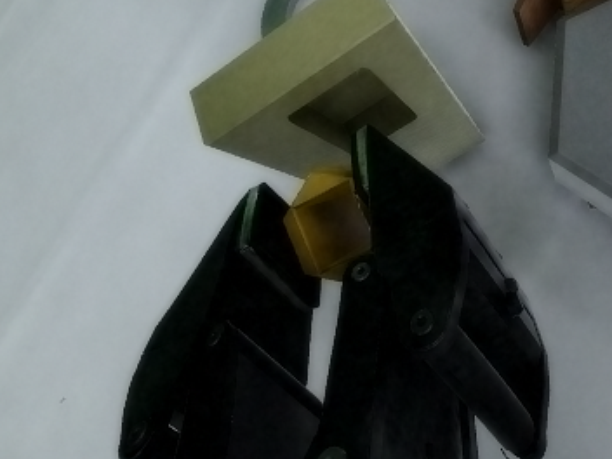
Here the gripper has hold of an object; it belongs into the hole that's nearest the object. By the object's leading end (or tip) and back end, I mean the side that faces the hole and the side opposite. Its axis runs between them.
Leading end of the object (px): (341, 165)
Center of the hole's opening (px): (359, 117)
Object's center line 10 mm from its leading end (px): (356, 197)
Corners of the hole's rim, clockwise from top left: (284, 118), (365, 64), (419, 117), (354, 156)
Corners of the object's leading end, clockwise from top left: (298, 174), (317, 164), (373, 158), (359, 166)
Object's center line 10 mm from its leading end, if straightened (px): (355, 196)
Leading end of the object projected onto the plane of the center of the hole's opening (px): (324, 127)
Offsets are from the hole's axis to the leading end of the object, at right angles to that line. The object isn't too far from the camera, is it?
No, it isn't.
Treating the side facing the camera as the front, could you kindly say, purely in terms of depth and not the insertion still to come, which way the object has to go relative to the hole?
Toward the back
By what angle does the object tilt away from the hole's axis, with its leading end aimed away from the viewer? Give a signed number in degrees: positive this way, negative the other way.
-14.9
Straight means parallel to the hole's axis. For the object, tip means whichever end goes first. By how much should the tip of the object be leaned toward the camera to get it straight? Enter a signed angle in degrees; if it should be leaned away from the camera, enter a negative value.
-14.9°
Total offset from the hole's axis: 11.7 mm
